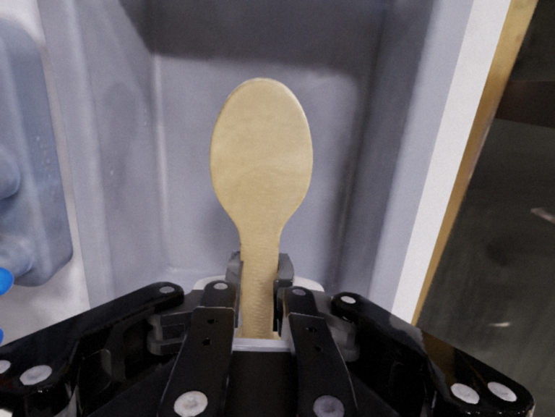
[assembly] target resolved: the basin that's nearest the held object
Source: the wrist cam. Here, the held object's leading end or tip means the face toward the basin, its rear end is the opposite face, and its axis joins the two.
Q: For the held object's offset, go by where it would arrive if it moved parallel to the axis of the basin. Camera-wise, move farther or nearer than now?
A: Nearer
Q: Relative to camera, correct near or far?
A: Near
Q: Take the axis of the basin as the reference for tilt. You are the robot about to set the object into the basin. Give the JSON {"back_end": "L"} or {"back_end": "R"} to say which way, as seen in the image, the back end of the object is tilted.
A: {"back_end": "R"}
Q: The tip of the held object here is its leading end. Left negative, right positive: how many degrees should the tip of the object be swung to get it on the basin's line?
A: 6°
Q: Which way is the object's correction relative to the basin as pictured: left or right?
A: Left
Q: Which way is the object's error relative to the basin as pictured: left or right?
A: Right
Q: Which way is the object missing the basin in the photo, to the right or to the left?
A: It's missing it to the right.
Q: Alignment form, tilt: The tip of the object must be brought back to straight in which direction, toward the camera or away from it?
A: The tip must be brought back 9° away from the camera.
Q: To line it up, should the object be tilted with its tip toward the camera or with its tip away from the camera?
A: Tilt it 9° with its tip away from the camera.
